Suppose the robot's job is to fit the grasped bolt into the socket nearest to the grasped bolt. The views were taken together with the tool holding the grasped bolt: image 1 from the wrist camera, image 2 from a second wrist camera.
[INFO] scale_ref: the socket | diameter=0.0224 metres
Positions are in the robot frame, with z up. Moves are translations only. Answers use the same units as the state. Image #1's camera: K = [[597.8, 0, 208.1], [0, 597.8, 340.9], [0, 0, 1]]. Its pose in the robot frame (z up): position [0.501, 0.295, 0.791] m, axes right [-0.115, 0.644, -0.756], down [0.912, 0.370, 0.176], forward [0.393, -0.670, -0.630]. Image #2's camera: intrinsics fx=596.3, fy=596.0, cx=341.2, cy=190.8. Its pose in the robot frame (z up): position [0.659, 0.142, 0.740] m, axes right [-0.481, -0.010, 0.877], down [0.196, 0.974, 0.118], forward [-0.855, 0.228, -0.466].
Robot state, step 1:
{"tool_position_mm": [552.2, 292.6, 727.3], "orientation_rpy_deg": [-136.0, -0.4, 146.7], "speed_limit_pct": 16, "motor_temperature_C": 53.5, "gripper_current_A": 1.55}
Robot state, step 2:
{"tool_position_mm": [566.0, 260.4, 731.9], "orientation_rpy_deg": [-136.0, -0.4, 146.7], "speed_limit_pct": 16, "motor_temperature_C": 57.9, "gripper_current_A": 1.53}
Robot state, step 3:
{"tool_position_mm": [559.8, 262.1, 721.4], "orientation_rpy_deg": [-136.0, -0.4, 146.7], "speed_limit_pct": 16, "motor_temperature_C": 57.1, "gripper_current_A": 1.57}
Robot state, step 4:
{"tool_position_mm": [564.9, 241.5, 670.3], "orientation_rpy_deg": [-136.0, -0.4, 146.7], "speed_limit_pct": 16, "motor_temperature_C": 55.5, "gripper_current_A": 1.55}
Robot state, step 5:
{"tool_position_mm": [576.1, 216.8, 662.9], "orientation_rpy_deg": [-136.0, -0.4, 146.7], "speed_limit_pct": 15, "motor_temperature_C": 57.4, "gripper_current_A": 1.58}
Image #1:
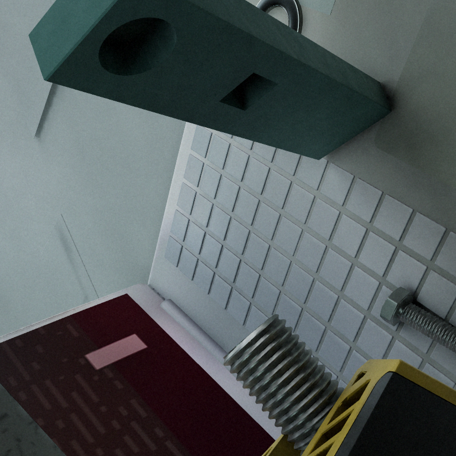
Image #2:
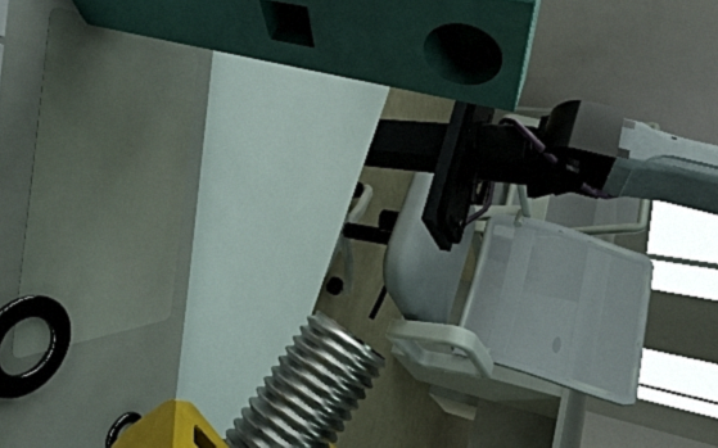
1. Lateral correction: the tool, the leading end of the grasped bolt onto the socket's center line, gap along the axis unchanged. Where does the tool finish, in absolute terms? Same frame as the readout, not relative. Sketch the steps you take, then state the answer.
Now at [576.1, 216.8, 662.9]
Move by [0.4, -0.5, 0.1]
x: 576.1 + 0.4 = 576.5
y: 216.8 - 0.5 = 216.3
z: 662.9 + 0.1 = 663.0
So: [576.5, 216.3, 663.0]

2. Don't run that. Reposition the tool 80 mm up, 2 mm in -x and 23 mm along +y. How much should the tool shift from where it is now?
[-2.0, 23.0, 80.0]

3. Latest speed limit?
15%
